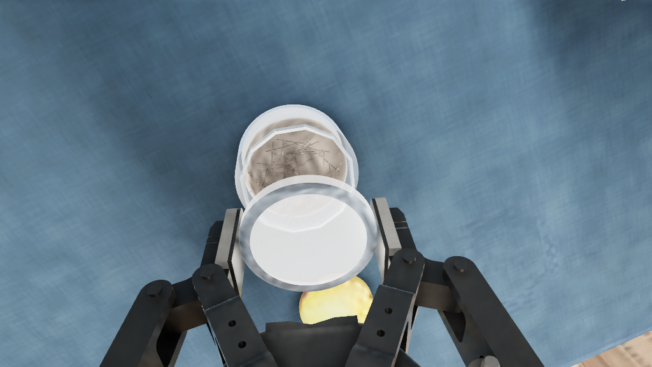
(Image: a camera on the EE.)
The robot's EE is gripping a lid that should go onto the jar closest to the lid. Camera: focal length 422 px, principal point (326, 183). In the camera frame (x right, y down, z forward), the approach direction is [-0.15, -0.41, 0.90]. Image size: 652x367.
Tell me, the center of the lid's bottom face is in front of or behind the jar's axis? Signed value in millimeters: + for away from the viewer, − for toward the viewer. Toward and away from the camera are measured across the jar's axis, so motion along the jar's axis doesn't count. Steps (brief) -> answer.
Leading end at (308, 233), jar at (299, 182)
Gap along the axis ≈ 18.1 mm
Pushed straight on, it lands at (304, 214)
Its miss has a component of 32.1 px away from the viewer
Scale that way ≈ 1.84 px/mm
Offset = 32.1 / 1.84 = 17.4 mm
So: 17.4
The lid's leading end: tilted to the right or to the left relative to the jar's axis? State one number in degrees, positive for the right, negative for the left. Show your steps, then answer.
Leading end at (308, 233)
10 mm back along its center line: (309, 247)
If it were straight, that would be at (311, 244)
The difference has a component of 2.4 px to the left
At about 2.3 px/mm, that's 2.4 / 2.3 = 1.0 mm
Its back end leans asin(1.0 / 10) = 6° that way, so its leading end points to the right
So: 6
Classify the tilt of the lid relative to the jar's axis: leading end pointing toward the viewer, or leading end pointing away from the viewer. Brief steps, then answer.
If it were straight, the lid would be seen about 31° from end-on
It's seen about 38° from end-on
Its back end leans 38 - 31 = 7° away from the viewer, so its leading end points toward the viewer
So: Toward
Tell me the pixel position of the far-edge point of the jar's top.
(309, 231)
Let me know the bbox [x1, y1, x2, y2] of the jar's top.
[239, 126, 355, 232]
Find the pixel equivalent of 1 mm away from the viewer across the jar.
1.9
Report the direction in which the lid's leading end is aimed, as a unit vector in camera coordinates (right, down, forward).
[-0.07, -0.52, 0.85]
